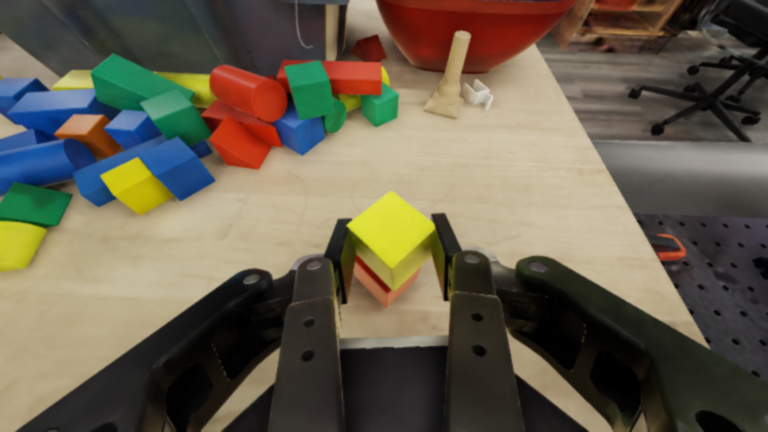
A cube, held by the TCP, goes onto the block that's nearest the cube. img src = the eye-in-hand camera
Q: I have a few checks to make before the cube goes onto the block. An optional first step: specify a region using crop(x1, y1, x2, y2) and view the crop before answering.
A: crop(320, 190, 490, 360)
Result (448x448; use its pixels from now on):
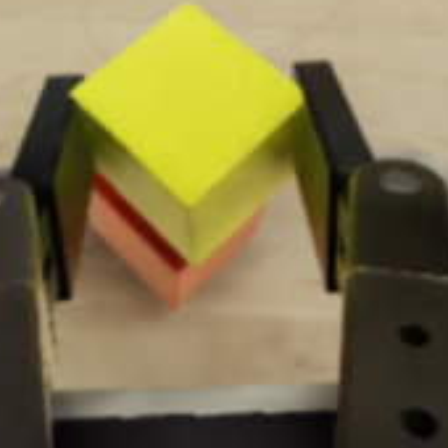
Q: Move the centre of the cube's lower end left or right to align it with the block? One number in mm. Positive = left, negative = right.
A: 3.2
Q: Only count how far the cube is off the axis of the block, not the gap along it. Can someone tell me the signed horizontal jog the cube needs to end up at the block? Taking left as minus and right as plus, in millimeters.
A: -3.2 mm
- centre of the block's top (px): (177, 176)
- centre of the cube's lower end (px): (194, 169)
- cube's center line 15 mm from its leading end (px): (191, 133)
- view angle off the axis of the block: 25°
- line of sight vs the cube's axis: 26°
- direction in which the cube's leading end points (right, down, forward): [0.07, 0.56, 0.83]
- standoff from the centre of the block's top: 8.1 mm
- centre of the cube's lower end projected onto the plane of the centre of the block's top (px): (192, 186)
